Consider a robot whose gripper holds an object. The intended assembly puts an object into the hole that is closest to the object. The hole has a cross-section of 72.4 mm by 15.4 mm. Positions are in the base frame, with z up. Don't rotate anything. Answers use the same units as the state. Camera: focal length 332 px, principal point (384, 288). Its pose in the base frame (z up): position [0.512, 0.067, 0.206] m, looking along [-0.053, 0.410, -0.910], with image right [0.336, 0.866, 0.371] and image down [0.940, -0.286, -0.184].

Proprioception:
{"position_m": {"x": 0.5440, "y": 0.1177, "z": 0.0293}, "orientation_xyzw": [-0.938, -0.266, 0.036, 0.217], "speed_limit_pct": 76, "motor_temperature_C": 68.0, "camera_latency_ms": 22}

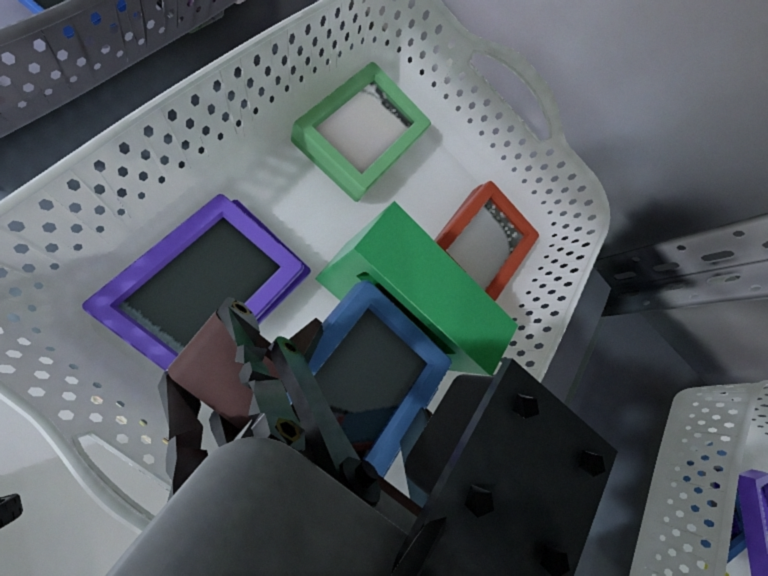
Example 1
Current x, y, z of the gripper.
{"x": 0.5440, "y": 0.1177, "z": 0.0293}
